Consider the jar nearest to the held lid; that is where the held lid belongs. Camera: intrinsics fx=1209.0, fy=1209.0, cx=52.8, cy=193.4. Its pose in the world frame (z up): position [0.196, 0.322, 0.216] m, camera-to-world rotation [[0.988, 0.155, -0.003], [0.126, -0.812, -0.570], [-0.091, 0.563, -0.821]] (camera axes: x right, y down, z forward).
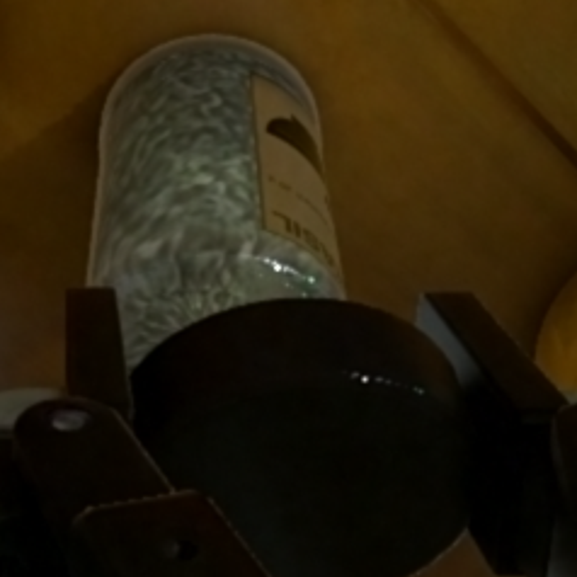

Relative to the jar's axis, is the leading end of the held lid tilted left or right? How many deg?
Left, 4°
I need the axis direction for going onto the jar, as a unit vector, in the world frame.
[0.00, 0.00, -1.00]
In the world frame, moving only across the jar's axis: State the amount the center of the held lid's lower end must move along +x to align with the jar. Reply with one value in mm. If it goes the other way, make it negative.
-5
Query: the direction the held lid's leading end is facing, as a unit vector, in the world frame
[-0.09, 0.04, -1.00]
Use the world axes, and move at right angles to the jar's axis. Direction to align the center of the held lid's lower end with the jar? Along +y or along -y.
-y
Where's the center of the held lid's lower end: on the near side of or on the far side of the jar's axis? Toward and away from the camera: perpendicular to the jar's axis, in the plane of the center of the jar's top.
Near side
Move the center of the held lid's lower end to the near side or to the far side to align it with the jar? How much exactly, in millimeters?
Far side, 15 mm
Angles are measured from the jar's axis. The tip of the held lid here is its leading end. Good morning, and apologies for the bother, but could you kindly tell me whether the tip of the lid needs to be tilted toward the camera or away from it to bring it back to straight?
Away
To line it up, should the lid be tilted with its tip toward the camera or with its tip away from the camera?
Tilt it 4° with its tip away from the camera.
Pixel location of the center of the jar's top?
(214,369)
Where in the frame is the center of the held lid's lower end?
(284,423)
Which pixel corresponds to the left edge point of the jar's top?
(75,374)
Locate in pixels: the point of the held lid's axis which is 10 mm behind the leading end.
(296,485)
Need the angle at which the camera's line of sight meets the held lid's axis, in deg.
49°
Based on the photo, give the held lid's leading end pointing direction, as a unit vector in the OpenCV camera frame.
[0.01, -0.61, 0.79]
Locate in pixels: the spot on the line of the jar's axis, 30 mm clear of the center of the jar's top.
(218,520)
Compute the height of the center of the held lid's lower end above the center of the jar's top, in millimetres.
27 mm
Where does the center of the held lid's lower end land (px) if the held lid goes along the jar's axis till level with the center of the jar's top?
(272,290)
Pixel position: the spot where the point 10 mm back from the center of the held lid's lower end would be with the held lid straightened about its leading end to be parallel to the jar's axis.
(289,482)
